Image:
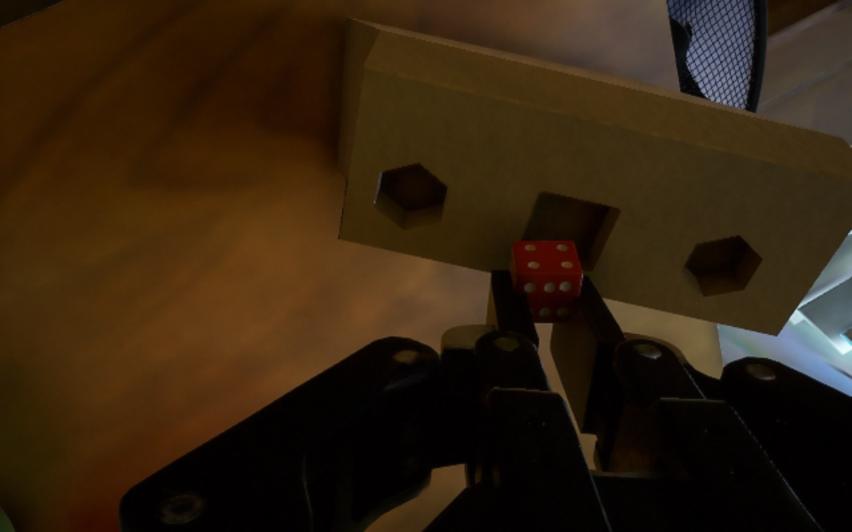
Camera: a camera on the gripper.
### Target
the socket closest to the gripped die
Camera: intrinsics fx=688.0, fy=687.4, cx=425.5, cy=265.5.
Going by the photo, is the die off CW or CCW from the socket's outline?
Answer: It's off 12° CCW.

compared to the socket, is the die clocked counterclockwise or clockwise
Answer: counterclockwise

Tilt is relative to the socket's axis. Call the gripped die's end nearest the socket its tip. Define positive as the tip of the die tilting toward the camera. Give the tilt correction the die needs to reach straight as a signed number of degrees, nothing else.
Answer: 2

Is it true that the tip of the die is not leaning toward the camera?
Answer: Yes

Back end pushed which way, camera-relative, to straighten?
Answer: Away from the camera.

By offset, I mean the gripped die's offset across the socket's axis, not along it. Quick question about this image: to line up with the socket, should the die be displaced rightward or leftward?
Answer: It should be displaced rightward.

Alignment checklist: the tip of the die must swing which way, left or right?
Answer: right

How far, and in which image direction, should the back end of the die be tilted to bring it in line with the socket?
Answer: 6° to the left

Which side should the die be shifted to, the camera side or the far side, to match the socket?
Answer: The camera side, 3 mm.
